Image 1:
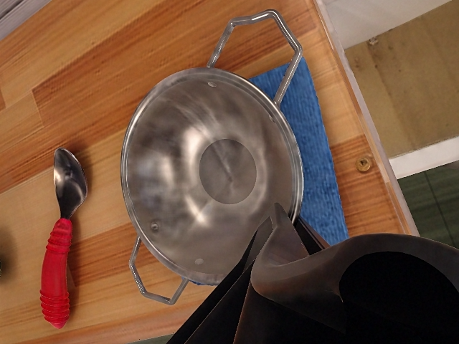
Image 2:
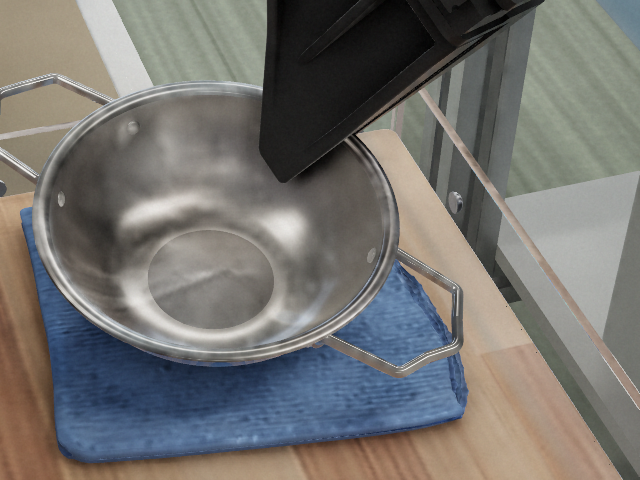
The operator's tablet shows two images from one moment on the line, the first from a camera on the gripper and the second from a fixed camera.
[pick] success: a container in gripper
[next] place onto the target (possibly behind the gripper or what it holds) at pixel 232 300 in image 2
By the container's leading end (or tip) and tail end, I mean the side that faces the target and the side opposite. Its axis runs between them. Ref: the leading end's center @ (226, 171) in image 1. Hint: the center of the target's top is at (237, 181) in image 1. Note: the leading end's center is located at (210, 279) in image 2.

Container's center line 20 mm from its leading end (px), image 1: (206, 176)
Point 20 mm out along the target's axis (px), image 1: (225, 185)
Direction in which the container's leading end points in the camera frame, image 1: [0.48, -0.11, 0.87]
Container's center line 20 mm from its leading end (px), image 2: (214, 233)
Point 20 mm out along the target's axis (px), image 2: (234, 247)
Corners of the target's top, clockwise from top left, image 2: (19, 203), (371, 166), (470, 409), (62, 465)
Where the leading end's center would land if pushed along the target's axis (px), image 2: (210, 306)
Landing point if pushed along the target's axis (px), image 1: (232, 170)
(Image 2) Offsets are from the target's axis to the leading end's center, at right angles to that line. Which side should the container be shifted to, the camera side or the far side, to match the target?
The far side, 3 mm.
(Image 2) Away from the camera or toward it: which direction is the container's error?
Toward the camera.
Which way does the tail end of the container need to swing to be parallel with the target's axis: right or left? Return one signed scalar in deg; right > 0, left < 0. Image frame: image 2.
-2
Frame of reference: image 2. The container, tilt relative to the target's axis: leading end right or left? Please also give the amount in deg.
2° left
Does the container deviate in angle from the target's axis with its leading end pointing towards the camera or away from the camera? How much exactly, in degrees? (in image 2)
9° away
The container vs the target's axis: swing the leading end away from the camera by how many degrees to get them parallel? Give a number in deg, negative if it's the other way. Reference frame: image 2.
-9
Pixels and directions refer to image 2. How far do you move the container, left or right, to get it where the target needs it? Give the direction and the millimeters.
6 mm right
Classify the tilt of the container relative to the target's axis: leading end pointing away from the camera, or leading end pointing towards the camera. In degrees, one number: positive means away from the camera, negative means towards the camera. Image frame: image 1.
-9
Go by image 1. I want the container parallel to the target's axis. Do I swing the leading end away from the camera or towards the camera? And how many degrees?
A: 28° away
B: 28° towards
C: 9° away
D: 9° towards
C
